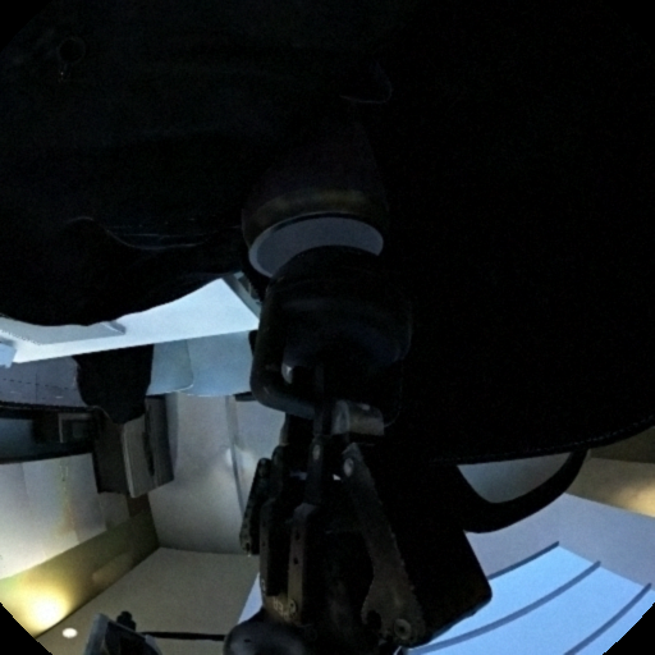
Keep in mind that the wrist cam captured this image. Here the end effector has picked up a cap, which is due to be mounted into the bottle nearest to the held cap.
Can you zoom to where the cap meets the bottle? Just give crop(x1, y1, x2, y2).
crop(230, 160, 480, 410)
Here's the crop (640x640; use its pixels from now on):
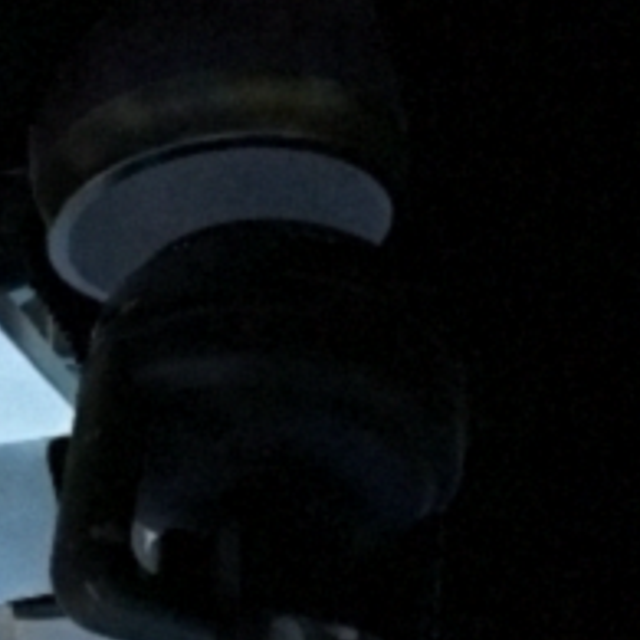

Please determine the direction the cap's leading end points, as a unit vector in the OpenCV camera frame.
[0.10, -0.83, 0.55]

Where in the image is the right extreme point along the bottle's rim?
(392, 221)

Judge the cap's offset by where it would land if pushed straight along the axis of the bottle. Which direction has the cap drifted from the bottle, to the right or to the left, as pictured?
It has drifted to the right.

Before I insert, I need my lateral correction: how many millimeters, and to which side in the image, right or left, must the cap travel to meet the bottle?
7.4 mm, left

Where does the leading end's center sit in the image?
(280, 343)

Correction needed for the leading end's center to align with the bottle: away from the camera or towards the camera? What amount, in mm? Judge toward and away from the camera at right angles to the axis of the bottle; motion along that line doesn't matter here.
7.5 mm towards

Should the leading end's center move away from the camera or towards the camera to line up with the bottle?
Towards

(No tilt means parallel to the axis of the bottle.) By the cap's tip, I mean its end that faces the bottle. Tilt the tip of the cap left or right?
Left

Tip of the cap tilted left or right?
Right

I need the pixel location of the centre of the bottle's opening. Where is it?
(230, 241)

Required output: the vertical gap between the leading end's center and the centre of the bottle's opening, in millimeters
21.9

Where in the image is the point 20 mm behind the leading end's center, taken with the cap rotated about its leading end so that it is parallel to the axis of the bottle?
(293, 433)

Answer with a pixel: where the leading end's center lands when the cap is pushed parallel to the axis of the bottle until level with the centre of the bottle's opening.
(266, 252)

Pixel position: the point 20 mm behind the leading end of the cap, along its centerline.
(272, 419)

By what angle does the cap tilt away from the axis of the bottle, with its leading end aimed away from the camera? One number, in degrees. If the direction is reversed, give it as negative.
21.1

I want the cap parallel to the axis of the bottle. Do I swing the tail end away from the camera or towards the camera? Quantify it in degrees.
21.1° away

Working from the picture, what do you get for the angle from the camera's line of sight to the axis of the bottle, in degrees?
62.0

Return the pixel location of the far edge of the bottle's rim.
(242, 304)

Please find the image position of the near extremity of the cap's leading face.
(280, 218)

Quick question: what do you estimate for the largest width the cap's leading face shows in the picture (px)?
323

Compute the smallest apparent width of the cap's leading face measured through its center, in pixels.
213

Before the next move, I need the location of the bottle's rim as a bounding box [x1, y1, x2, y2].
[66, 147, 392, 307]
